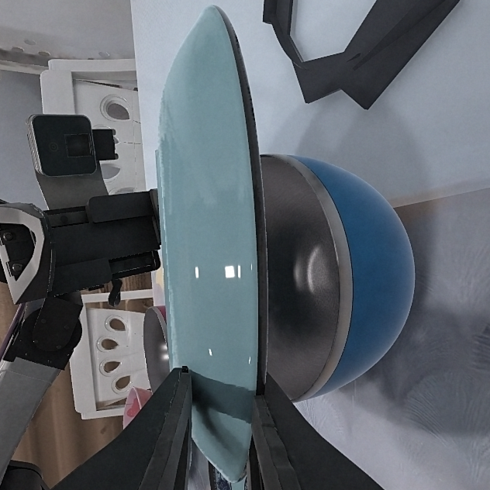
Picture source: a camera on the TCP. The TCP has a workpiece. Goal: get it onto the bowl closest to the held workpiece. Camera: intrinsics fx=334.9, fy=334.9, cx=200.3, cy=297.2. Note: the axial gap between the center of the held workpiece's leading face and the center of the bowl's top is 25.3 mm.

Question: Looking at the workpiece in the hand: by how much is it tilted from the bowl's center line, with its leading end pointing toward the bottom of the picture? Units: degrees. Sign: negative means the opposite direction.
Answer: 1
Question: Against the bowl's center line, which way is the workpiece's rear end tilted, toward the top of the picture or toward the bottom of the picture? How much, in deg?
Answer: Up, 1°
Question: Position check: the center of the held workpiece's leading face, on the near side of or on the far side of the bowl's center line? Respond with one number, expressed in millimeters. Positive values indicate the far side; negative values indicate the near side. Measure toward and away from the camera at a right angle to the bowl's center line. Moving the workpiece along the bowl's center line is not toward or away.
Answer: -6
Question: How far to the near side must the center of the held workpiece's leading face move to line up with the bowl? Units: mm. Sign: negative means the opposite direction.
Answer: -6
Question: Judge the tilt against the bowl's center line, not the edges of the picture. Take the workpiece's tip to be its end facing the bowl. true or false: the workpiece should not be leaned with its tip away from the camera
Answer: false
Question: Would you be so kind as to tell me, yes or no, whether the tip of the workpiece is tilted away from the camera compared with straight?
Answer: No
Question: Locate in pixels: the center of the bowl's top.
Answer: [250, 282]
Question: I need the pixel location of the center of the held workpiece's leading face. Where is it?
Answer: [208, 262]
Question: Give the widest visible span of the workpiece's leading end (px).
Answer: 475 px
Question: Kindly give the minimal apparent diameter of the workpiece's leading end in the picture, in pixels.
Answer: 78 px
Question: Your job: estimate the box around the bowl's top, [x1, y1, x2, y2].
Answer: [204, 154, 340, 405]
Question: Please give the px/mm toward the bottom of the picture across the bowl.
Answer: 1.9
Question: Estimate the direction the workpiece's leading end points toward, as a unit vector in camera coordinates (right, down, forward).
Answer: [0.99, -0.07, 0.11]
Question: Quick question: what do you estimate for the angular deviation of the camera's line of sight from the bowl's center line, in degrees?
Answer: 60°
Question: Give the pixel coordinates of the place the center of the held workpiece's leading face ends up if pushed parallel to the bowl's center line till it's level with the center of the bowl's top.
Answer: [255, 259]
